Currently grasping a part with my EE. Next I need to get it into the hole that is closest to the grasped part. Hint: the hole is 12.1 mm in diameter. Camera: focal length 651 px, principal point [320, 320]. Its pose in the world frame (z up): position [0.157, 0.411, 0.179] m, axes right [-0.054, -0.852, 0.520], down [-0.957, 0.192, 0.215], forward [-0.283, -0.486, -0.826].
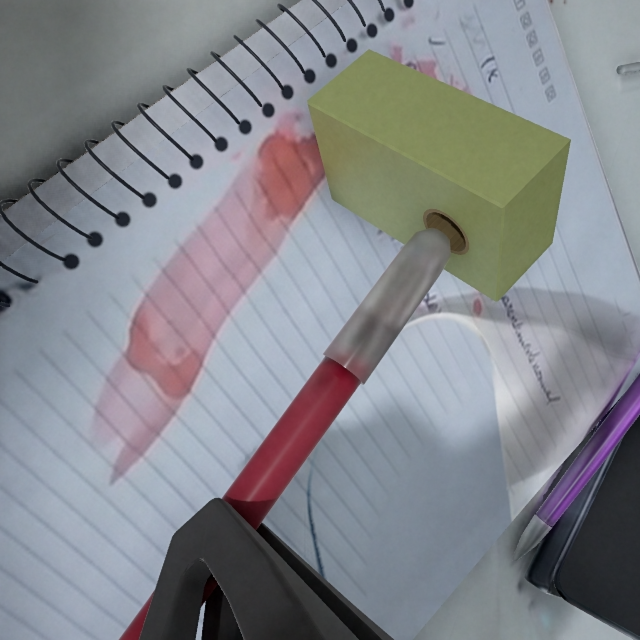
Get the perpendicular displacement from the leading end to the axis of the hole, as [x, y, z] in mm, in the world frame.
[-0.7, -0.4, -0.2]

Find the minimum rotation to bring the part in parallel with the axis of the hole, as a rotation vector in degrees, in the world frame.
[0, 0, -11]

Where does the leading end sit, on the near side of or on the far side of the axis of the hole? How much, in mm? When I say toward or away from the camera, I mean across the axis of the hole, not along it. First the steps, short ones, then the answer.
Leading end at [440, 233], hole at [445, 232]
Gap along the axis ≈ 1.6 mm
Pushed straight in, it lands at [445, 229]
Its miss has a component of 1.2 px to the near side
Scale that way ≈ 2.01 px/mm
Offset = 1.2 / 2.01 = 0.6 mm
Answer: Near side, 0.6 mm

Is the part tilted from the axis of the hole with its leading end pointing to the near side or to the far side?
Near side

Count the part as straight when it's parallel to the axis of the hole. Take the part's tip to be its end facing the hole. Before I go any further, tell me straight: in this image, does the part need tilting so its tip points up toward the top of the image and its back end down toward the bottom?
No
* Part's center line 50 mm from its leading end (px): [319, 402]
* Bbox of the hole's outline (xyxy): [426, 212, 465, 251]
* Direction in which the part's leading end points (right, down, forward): [0.59, -0.80, 0.15]
